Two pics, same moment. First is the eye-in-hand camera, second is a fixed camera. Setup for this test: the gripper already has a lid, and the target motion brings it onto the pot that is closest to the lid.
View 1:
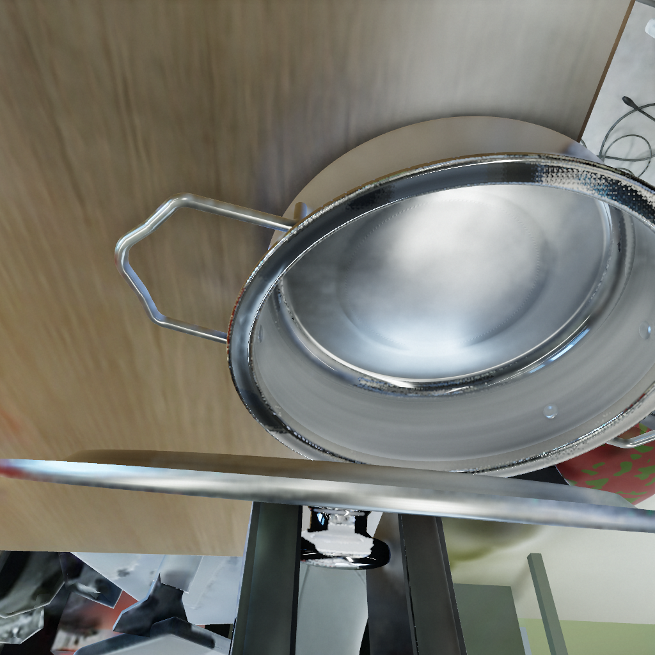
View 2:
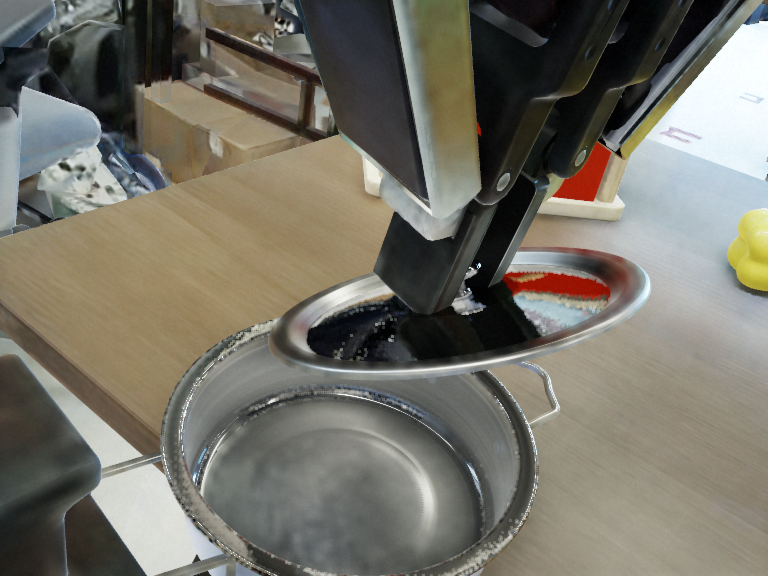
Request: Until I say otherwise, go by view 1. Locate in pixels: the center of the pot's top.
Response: [459, 373]
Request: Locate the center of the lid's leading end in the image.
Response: [341, 478]
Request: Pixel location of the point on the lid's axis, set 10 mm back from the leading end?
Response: [337, 543]
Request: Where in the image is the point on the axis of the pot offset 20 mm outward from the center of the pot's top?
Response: [476, 454]
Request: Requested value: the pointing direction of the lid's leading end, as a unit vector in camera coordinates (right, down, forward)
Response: [0.08, -0.95, 0.31]
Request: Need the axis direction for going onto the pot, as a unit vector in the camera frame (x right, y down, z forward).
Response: [0.02, -0.71, 0.70]
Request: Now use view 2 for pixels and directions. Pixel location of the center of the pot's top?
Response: [355, 422]
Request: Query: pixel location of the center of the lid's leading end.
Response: [453, 308]
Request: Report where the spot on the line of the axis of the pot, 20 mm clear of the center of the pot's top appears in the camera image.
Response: [366, 365]
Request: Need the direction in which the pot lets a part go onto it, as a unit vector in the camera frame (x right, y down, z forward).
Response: [-0.15, 0.82, 0.55]
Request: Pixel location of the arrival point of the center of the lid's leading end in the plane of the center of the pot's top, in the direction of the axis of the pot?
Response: [432, 391]
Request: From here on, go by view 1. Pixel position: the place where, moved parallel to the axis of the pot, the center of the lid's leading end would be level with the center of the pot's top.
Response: [340, 345]
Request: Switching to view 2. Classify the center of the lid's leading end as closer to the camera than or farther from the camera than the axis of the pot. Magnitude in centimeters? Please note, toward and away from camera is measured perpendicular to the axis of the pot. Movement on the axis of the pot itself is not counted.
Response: farther, 1.92 cm
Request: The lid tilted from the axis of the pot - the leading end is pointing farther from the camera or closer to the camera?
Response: closer
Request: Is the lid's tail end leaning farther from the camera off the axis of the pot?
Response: yes
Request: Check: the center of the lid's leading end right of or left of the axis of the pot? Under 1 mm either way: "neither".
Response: right
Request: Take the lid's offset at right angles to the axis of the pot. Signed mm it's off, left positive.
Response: -18.9 mm
